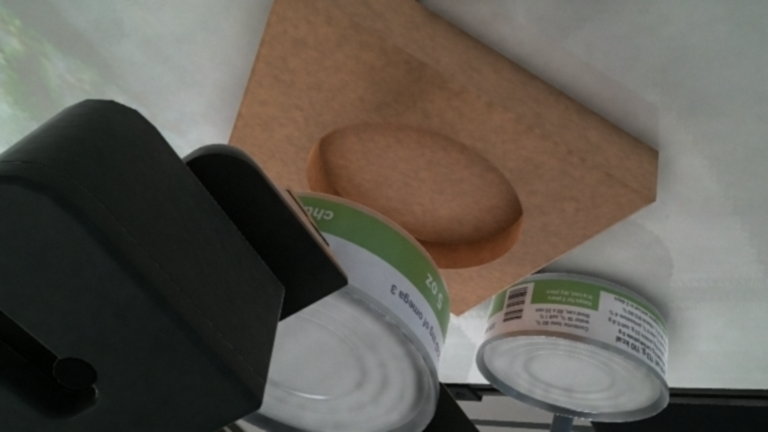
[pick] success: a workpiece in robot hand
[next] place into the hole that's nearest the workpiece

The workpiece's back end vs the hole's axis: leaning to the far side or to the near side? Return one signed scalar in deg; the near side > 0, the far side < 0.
14
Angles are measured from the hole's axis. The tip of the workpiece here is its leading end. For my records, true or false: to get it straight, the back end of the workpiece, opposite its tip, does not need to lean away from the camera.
False
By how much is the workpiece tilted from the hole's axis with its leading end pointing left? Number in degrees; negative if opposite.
0
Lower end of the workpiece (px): [329, 284]
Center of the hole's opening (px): [410, 204]
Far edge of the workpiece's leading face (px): [307, 348]
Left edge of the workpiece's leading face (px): [218, 241]
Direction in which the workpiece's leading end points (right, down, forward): [0.24, -0.62, 0.74]
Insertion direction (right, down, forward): [0.31, -0.77, 0.56]
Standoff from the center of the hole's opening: 44 mm
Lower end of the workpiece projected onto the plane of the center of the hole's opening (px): [371, 188]
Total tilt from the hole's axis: 14°
